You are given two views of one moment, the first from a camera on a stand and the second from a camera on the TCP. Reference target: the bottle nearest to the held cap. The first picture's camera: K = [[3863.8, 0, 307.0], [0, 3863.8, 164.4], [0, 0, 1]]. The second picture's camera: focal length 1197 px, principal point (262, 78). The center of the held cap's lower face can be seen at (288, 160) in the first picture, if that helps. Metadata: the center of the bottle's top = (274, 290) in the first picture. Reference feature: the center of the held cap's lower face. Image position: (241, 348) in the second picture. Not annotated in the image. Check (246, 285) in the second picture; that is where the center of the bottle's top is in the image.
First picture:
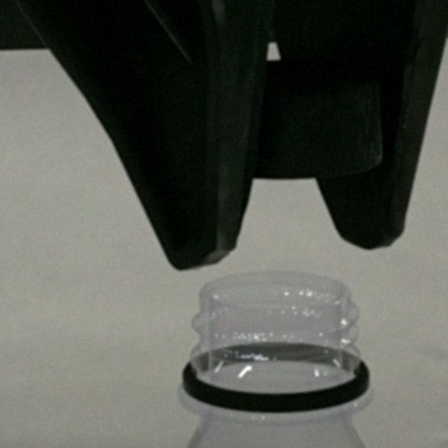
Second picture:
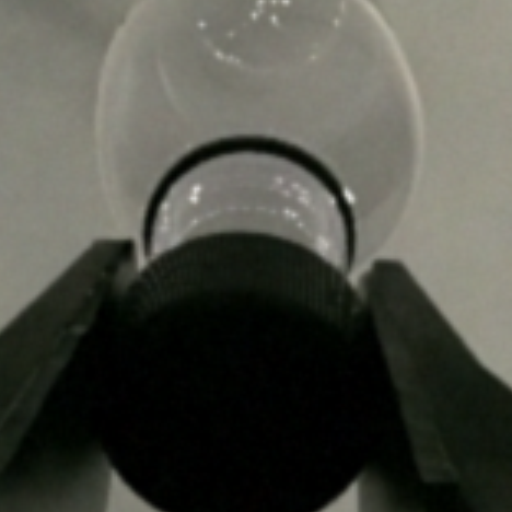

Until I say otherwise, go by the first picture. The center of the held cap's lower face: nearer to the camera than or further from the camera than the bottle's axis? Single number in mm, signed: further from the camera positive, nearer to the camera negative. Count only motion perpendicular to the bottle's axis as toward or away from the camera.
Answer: -3.2
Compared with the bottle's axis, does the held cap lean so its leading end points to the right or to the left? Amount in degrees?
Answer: 1° right
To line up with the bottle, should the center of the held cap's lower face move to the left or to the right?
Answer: Left
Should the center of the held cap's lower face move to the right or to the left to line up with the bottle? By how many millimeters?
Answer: 2.3 mm left
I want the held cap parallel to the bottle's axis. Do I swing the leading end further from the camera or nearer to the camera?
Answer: Further
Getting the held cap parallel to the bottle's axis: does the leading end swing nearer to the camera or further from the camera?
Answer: Further
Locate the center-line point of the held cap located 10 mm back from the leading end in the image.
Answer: (287, 99)
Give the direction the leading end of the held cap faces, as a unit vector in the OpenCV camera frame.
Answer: [0.01, 0.98, 0.21]
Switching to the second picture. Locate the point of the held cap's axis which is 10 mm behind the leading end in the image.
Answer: (237, 399)
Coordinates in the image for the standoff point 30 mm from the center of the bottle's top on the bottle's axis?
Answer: (237, 414)
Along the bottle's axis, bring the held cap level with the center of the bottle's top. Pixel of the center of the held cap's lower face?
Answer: (248, 259)
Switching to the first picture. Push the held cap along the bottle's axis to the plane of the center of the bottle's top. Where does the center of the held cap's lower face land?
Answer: (288, 296)
